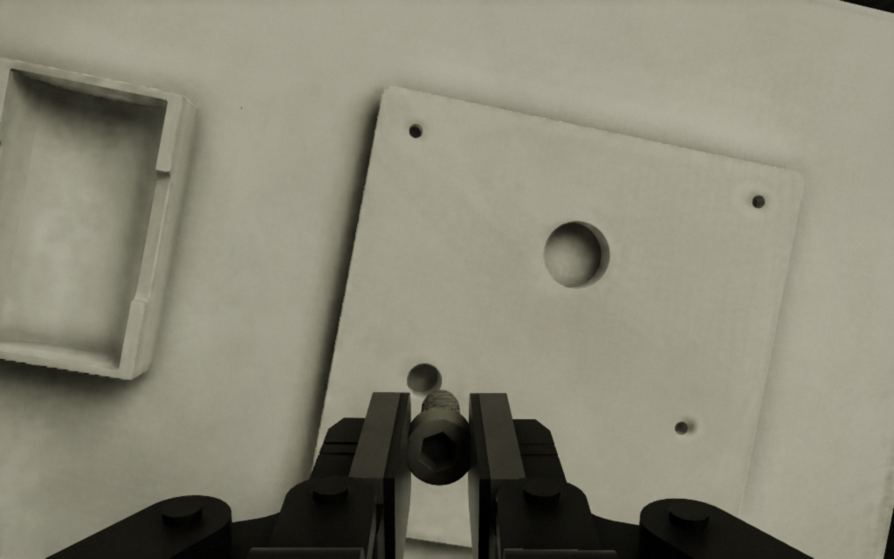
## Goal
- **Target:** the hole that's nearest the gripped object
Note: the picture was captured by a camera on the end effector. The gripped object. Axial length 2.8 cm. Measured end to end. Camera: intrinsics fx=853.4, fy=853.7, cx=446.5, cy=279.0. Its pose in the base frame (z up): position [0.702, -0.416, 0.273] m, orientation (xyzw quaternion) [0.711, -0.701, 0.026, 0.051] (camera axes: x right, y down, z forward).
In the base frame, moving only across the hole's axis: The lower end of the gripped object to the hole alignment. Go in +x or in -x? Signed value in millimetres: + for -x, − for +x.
-0.3

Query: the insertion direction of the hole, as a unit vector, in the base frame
[0.00, 0.00, -1.00]

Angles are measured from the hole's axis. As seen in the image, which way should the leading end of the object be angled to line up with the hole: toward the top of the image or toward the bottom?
bottom

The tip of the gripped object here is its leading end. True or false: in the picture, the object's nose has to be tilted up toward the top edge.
False

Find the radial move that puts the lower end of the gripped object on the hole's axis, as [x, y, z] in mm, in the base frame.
[0.3, 0.7, 0.0]

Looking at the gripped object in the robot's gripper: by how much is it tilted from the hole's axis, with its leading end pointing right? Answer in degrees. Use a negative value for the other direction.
+6

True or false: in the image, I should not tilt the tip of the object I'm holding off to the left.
False

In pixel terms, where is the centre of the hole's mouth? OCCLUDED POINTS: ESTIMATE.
(424, 381)

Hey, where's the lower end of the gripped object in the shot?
(440, 408)

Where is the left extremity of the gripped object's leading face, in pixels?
(421, 408)

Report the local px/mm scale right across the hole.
4.0

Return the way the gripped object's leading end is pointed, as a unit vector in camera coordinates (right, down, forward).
[0.00, -0.13, 0.99]

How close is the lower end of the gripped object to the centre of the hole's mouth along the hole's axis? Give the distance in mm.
Hard to tell from nearly end-on: about 18 to 40 mm. A look from the side would settle it.

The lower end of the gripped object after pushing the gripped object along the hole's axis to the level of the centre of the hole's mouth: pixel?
(426, 382)
